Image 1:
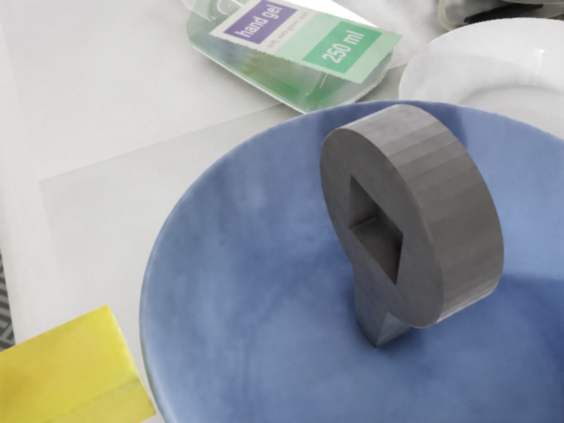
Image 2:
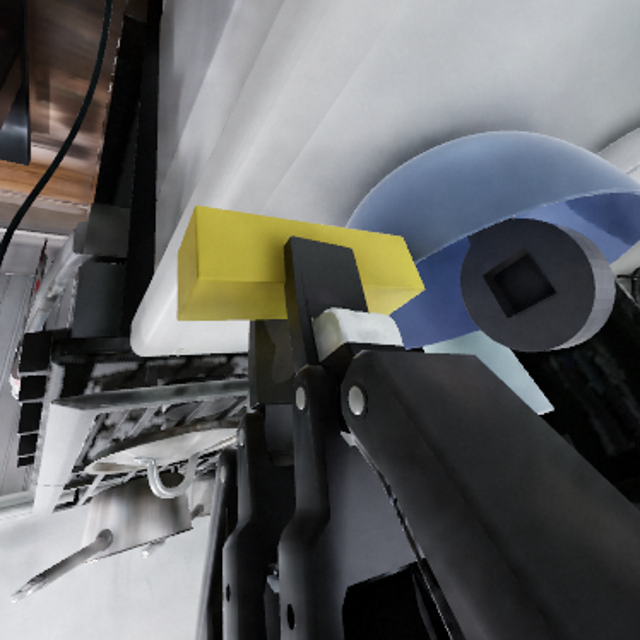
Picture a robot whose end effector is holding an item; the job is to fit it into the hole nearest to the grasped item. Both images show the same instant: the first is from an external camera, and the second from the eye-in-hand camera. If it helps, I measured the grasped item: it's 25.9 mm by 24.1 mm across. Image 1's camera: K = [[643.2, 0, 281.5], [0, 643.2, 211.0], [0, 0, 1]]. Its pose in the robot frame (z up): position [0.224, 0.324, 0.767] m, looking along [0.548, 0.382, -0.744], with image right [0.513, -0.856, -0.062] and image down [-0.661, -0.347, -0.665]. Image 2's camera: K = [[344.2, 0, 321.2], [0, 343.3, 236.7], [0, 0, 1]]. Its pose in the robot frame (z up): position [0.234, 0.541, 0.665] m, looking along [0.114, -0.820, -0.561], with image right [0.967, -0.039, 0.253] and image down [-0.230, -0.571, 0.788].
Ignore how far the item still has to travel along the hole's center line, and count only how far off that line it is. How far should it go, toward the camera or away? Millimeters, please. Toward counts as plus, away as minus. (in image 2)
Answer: +3.7 mm
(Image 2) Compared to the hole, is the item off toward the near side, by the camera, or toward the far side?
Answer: Toward the far side, 3.7 mm.
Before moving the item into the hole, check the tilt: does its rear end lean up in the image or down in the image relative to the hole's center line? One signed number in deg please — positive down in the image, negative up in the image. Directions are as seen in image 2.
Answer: -1
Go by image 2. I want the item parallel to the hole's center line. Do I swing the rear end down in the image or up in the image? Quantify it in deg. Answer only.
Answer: 1 degree down
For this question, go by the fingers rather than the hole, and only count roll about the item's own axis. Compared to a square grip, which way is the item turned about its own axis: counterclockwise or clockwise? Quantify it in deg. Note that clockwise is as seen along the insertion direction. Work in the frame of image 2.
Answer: 2 degrees clockwise
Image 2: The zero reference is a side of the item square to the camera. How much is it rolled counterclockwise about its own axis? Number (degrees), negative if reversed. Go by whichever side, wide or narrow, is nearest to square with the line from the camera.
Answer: 32
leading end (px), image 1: (132, 359)
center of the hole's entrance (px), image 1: (373, 230)
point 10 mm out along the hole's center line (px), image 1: (346, 243)
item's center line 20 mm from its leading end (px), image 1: (64, 392)
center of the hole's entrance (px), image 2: (516, 283)
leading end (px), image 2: (393, 278)
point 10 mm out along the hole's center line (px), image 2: (505, 282)
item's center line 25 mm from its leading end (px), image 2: (343, 274)
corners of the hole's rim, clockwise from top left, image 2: (482, 275), (524, 246), (556, 292), (507, 318)
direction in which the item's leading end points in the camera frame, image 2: [0.85, 0.11, 0.52]
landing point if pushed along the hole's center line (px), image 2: (509, 283)
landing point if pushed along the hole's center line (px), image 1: (378, 240)
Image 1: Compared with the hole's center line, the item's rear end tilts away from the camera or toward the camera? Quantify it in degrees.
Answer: 1 degree away
